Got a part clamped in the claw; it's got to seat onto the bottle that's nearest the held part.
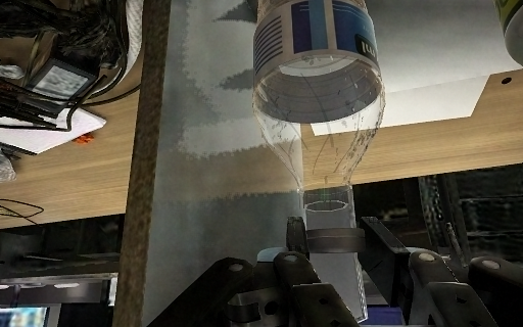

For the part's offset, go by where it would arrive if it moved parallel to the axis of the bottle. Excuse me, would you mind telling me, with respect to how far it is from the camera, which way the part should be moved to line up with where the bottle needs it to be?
Farther from the camera
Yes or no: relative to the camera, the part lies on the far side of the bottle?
No
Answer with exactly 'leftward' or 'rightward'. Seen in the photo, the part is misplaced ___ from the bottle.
rightward
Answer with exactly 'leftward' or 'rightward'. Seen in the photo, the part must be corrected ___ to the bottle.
leftward
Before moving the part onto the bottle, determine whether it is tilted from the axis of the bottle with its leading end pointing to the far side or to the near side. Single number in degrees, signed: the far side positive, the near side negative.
-6.4
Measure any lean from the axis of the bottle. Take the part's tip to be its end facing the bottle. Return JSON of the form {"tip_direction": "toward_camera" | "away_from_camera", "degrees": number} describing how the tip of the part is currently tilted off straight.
{"tip_direction": "toward_camera", "degrees": 6.4}
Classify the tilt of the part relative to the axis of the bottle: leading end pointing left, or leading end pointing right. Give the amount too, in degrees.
1.1° right
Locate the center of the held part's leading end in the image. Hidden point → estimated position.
(333, 230)
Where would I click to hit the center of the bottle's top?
(325, 206)
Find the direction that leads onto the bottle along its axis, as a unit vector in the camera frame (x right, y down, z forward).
[-0.02, -0.93, 0.36]
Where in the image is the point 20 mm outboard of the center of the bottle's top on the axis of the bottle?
(329, 250)
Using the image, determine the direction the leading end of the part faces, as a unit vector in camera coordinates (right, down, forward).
[-0.02, -0.97, 0.25]
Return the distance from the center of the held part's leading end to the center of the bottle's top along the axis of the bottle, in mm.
11.9
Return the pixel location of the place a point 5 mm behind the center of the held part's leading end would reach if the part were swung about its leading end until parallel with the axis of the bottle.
(334, 241)
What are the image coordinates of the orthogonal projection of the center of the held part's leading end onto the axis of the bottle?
(327, 232)
